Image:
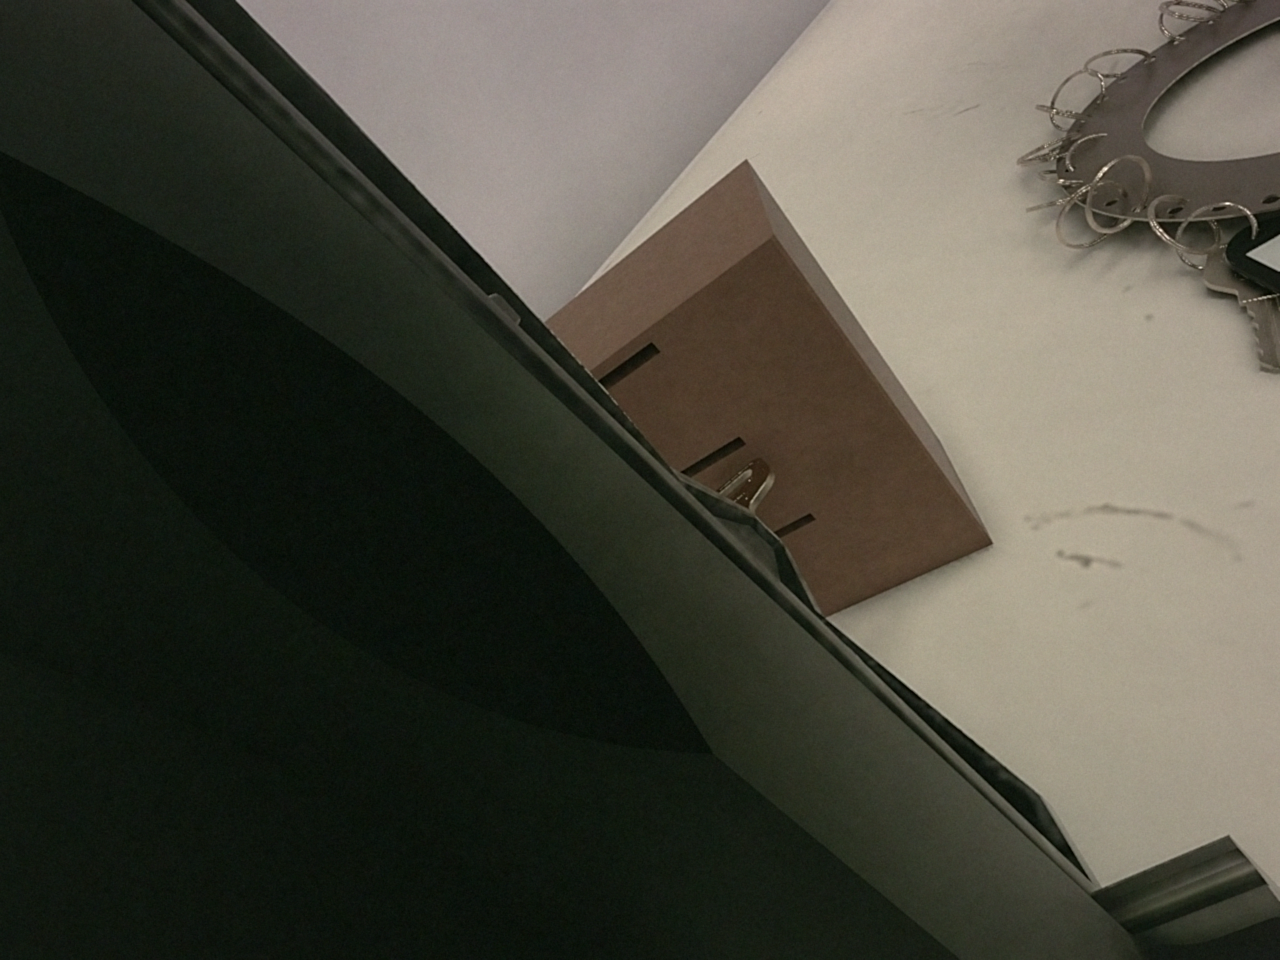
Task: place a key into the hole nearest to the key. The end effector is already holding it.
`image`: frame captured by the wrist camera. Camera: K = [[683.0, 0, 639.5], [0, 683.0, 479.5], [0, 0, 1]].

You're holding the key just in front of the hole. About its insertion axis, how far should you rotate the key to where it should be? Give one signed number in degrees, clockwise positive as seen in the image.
+8°

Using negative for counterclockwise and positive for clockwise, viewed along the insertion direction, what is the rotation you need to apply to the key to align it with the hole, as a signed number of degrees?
+8°

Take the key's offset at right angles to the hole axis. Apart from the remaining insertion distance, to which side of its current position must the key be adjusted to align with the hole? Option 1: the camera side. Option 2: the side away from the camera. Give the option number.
2

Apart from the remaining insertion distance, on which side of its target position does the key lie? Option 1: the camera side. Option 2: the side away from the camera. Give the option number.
1

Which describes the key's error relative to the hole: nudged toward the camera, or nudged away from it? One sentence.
It's nudged toward the camera.

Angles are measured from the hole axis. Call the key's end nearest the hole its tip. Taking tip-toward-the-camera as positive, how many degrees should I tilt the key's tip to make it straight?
17 degrees

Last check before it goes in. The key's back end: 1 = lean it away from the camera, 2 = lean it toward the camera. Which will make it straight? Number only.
1

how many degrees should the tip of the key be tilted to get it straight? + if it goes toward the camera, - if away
+17°

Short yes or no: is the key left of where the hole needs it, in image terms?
No

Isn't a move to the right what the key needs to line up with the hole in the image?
No

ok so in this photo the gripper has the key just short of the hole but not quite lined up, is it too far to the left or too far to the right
too far to the right

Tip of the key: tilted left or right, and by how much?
Right by 3°
